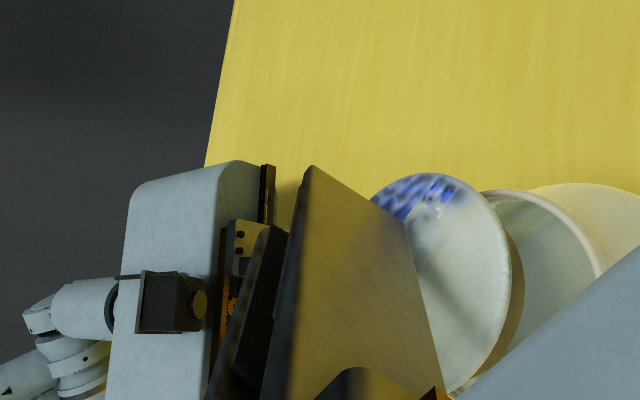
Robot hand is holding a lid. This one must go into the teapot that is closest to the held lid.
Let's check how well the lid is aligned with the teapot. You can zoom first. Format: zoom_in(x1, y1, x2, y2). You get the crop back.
zoom_in(250, 10, 640, 400)
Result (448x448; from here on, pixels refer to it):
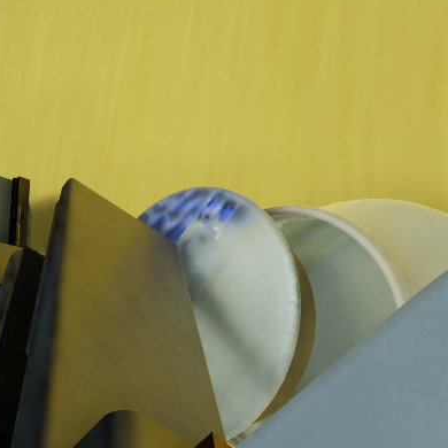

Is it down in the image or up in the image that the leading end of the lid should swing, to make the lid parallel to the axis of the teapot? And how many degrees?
Up, 5°

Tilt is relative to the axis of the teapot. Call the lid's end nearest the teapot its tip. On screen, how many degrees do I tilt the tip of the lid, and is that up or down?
5°, up

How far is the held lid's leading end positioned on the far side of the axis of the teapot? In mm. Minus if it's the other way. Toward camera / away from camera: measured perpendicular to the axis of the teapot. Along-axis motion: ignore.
+13.2

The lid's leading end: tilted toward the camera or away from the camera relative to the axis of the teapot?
Toward

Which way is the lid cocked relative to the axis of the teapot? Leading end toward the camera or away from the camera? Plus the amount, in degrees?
Toward, 2°

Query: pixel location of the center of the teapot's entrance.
(273, 330)

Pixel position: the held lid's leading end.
(222, 321)

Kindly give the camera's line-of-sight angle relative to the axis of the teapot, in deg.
32°

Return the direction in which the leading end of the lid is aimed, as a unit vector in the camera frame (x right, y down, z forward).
[0.76, 0.26, 0.59]

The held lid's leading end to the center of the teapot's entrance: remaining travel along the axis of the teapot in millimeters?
2.8 mm

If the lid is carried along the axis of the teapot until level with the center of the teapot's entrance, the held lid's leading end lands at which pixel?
(228, 322)
